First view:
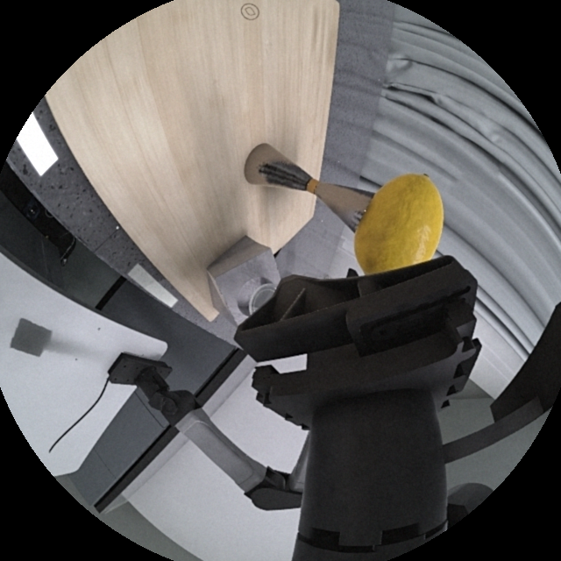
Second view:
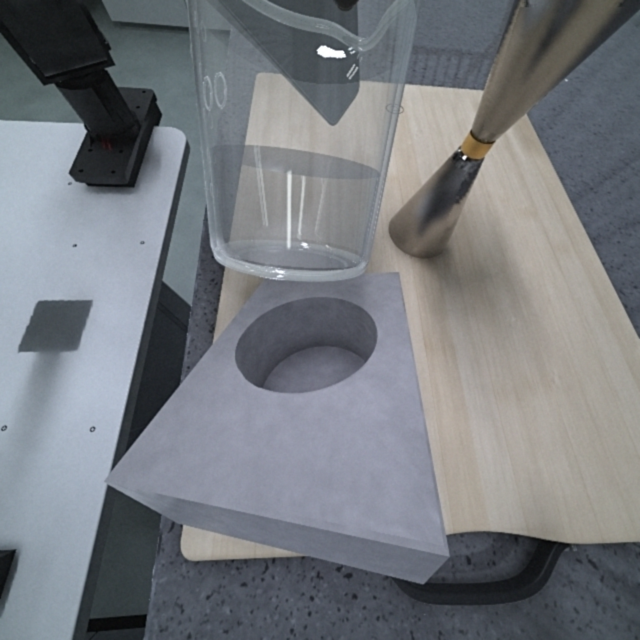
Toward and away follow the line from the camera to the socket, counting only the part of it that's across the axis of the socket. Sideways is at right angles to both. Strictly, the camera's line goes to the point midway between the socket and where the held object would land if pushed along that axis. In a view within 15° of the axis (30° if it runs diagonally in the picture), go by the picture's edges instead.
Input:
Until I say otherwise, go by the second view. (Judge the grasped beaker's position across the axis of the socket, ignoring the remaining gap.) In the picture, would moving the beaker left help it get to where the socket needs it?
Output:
Yes
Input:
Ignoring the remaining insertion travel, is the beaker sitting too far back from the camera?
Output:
Yes.
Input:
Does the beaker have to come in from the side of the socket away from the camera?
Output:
Yes
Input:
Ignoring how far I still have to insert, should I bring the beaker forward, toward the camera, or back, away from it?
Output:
I should bring it forward.
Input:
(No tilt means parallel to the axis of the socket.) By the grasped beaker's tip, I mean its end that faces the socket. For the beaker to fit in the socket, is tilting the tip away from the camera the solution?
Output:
Yes
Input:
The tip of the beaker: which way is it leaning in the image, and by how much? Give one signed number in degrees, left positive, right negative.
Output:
16°
